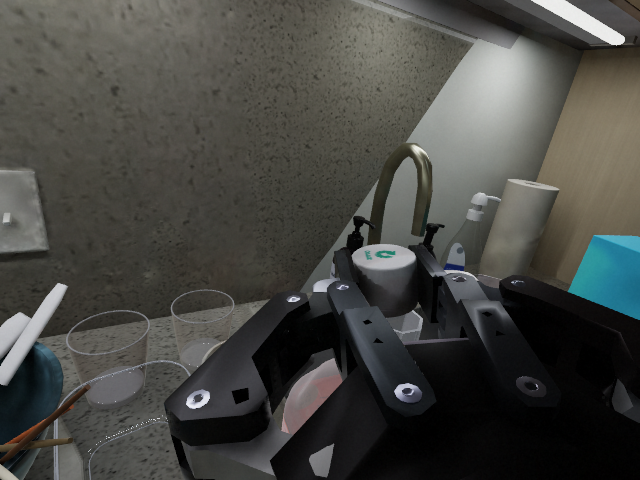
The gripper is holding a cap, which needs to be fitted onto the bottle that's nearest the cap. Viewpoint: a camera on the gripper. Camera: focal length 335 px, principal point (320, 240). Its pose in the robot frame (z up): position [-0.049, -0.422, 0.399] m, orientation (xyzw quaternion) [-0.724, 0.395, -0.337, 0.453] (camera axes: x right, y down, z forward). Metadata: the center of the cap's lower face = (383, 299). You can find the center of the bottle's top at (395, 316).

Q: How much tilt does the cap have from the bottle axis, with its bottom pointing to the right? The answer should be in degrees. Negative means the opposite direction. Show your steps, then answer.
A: Bottom at (383, 299)
20 mm back along its center line: (383, 261)
If it were straight, that would be at (391, 262)
The difference has a component of 8.0 px to the left
At about 2.19 px/mm, that's 8.0 / 2.19 = 3.7 mm
Its rear end leans asin(3.7 / 20) = 11° that way, so its bottom points to the right
So: 11

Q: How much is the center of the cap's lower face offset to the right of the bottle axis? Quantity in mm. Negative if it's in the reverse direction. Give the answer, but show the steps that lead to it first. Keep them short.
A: Bottom at (383, 299), bottle at (395, 316)
Gap along the axis ≈ 6.7 mm
Pushed straight on, it lands at (380, 310)
Its miss has a component of 16.3 px to the left
Scale that way ≈ 2.1 px/mm
Offset = 16.3 / 2.1 = 7.8 mm
So: -7.8

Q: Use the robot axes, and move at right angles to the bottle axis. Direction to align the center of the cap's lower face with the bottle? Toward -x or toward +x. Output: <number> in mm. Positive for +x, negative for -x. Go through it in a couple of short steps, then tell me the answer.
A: Move to the right ≈ 7.7 mm, along [0.17, -0.99, 0.00]
Move away from the viewer ≈ -1.1 mm, along [0.99, 0.17, 0.00]
x: 7.7 × 0.17 + -1.1 × 0.99 = 0.2 mm
So: 0.2

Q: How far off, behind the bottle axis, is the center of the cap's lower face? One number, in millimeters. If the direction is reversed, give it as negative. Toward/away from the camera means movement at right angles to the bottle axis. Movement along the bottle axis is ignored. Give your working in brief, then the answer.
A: Bottom at (383, 299), bottle at (395, 316)
Gap along the axis ≈ 6.7 mm
Pushed straight on, it lands at (380, 310)
Its miss has a component of 1.2 px away from the viewer
Scale that way ≈ 1.06 px/mm
Offset = 1.2 / 1.06 = 1.1 mm
So: 1.1

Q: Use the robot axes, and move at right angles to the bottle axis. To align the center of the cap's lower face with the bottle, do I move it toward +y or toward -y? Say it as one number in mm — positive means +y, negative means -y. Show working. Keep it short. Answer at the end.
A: Move to the right ≈ 7.7 mm, along [0.17, -0.99, 0.00]
Move away from the viewer ≈ -1.1 mm, along [0.99, 0.17, 0.00]
y: 7.7 × -0.99 + -1.1 × 0.17 = -7.8 mm
So: -7.8

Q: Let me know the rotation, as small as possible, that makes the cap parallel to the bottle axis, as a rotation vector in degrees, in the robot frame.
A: [10, 5, 0]
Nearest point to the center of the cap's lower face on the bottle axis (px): (398, 304)
